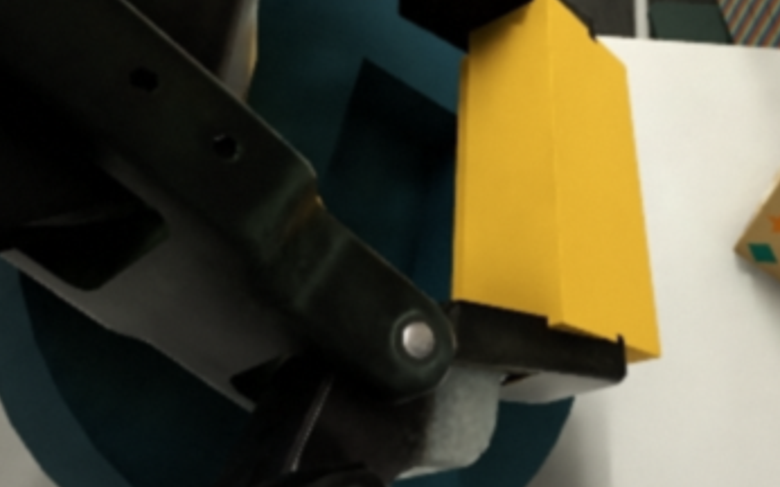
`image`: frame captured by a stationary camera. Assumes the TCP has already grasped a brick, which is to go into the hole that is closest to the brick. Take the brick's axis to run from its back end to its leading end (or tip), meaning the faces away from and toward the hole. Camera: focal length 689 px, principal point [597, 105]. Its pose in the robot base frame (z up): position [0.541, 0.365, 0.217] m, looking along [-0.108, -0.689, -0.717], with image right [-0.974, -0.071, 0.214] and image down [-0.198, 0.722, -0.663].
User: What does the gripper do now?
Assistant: Tilt the brick's back end 7° toward the top of the picture and 7° toward the viewer, pivoting on its leading end. Roll it 9° clockwise, as seen from its back end. Shift the brick 7.7 mm toward the top of the picture and 7.0 mm toward the viewer. Then push it straight in.

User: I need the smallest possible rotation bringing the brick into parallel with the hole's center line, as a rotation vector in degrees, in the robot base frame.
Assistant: [-1, 10, -1]

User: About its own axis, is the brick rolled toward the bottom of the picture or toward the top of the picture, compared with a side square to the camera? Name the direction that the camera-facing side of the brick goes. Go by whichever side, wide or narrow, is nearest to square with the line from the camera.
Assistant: up

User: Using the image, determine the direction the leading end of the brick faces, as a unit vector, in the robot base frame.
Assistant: [0.73, 0.03, -0.69]

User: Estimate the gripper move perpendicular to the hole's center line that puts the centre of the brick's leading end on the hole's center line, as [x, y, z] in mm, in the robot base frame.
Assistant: [8.3, 0.6, 6.2]
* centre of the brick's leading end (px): [499, 200]
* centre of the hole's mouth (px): [394, 212]
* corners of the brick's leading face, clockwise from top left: [459, 51], [533, 105], [542, 363], [448, 339]
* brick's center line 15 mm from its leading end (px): [561, 179]
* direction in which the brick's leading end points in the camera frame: [-0.86, 0.33, 0.40]
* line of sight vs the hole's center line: 41°
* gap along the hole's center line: 20.4 mm
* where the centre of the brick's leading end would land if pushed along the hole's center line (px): [434, 233]
